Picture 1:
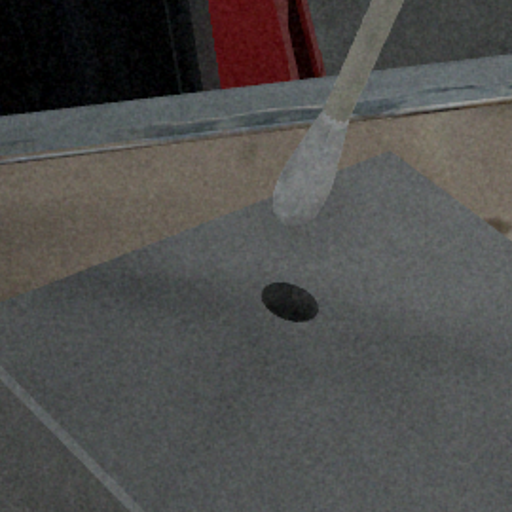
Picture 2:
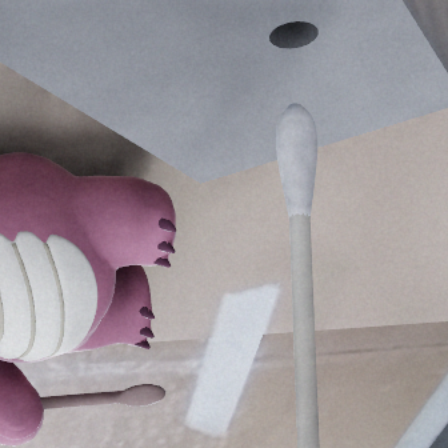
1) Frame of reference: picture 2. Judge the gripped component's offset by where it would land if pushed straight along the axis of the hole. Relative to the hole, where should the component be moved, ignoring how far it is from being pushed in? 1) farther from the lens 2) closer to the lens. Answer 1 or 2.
1
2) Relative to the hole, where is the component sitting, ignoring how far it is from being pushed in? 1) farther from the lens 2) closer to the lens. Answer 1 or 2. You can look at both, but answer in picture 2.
2
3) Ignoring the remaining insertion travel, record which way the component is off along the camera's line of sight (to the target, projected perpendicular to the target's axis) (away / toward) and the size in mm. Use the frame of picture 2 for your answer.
Toward, 4.9 mm
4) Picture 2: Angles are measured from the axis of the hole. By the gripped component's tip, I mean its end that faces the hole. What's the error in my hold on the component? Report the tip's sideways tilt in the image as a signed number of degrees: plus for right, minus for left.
5.5°
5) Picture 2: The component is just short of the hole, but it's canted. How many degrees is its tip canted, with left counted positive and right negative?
-5.5°
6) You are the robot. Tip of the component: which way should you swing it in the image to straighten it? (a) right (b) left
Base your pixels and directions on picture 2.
b
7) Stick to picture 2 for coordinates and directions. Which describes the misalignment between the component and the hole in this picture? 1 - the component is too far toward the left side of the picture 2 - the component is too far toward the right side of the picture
1
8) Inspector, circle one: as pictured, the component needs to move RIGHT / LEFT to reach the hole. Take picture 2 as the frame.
Right
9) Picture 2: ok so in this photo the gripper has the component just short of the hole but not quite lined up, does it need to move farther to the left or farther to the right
farther to the right
